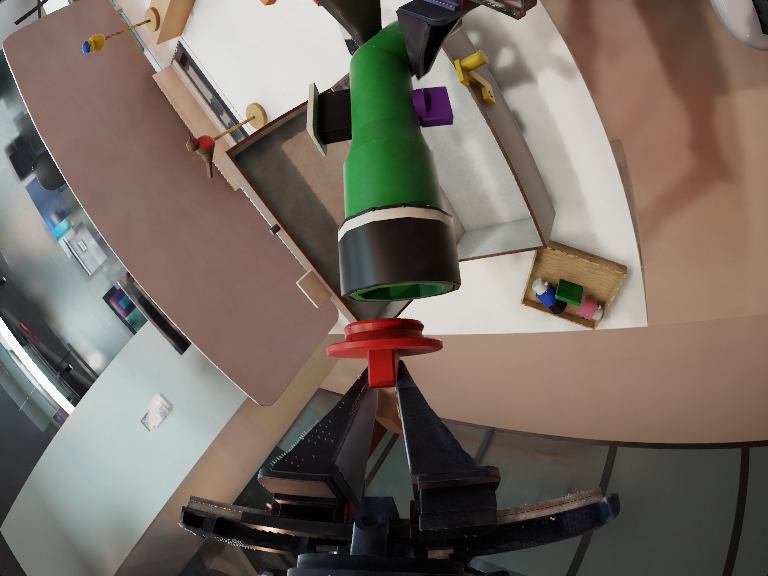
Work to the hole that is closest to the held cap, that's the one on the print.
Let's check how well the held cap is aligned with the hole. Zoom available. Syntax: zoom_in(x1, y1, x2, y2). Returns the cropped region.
zoom_in(220, 250, 460, 490)
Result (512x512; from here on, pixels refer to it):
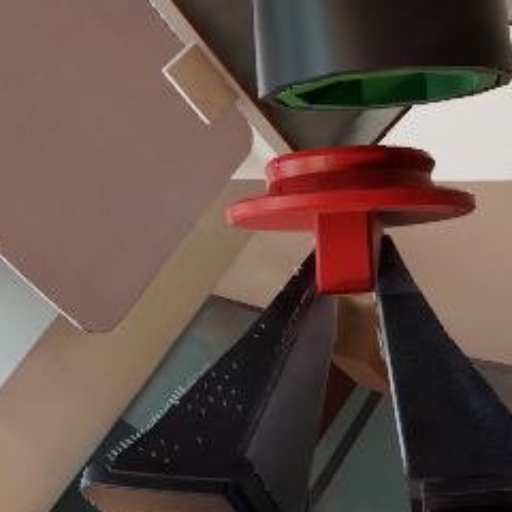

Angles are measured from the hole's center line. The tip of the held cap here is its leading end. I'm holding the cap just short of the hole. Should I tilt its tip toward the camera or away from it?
Toward the camera.

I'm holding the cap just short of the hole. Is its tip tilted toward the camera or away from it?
Away from the camera.

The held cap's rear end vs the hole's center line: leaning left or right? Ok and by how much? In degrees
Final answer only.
1° left

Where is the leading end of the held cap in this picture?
[349, 162]

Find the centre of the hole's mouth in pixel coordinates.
[387, 91]

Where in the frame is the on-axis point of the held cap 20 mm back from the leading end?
[353, 246]

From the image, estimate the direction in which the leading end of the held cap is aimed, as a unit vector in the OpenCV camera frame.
[-0.05, -0.96, 0.29]

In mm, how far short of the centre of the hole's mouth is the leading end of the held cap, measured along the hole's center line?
16.0 mm

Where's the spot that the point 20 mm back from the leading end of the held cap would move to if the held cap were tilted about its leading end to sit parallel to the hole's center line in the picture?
[355, 245]

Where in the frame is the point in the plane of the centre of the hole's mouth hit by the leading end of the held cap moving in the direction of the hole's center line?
[343, 95]
